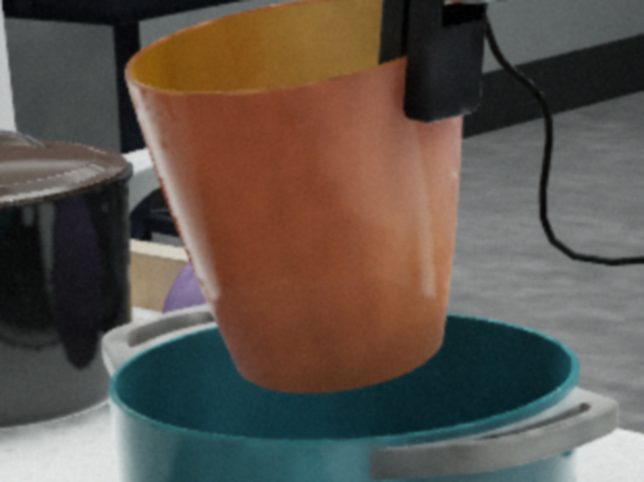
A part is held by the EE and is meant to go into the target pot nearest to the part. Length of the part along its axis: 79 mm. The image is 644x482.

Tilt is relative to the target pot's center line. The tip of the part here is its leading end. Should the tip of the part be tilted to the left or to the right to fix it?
The tip should be tilted to the left.

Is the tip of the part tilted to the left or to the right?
The tip is tilted to the right.

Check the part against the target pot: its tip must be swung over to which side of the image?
Left

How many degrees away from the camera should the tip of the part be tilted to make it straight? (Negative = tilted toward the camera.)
-6°
